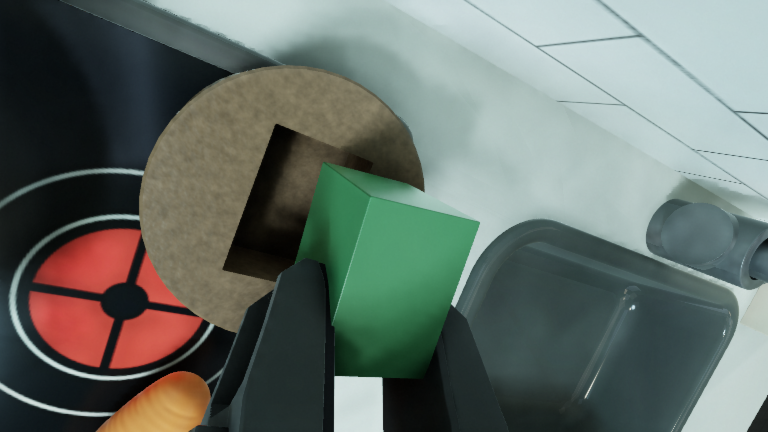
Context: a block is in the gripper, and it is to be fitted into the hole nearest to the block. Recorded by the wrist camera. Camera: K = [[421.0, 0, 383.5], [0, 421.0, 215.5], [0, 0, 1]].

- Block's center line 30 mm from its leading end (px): (388, 283)
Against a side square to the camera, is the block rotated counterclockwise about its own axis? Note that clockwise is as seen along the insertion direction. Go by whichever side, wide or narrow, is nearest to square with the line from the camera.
Yes
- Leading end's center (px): (348, 237)
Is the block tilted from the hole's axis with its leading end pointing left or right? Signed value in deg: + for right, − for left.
0
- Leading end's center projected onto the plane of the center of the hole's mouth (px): (346, 235)
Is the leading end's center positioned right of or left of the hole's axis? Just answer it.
Right
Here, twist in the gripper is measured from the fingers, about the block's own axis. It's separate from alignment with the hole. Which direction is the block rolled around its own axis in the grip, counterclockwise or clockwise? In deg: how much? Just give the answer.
Counterclockwise, 7 degrees
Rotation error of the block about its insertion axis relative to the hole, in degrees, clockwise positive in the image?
-6
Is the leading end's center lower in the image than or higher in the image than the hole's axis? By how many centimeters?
Lower, 0.8 cm
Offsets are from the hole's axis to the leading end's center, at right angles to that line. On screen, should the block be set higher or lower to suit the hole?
higher
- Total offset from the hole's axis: 1.5 cm
